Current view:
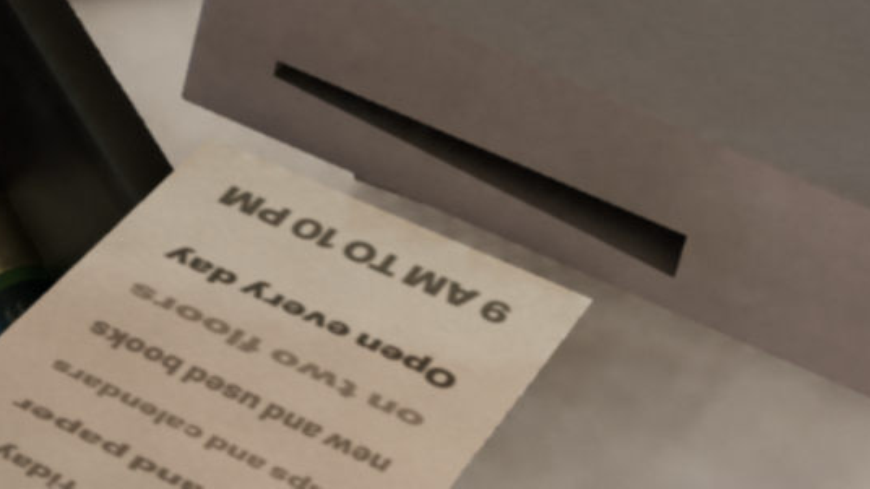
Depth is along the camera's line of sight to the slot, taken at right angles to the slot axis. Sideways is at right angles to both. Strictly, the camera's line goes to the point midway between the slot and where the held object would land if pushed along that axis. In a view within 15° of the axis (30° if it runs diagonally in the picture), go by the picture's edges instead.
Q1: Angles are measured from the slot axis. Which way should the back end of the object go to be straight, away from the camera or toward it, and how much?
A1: Away from the camera, 5 degrees.

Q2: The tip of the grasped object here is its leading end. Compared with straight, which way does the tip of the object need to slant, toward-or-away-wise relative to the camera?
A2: Toward the camera

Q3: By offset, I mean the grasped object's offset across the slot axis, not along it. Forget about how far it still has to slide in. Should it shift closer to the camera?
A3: Yes

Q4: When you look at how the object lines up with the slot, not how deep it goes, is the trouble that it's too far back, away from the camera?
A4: Yes

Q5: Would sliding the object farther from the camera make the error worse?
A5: Yes

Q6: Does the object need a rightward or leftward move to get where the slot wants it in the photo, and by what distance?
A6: Rightward, 2.5 mm

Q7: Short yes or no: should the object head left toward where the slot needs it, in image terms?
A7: No

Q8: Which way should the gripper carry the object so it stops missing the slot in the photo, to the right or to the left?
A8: It should carry it to the right.
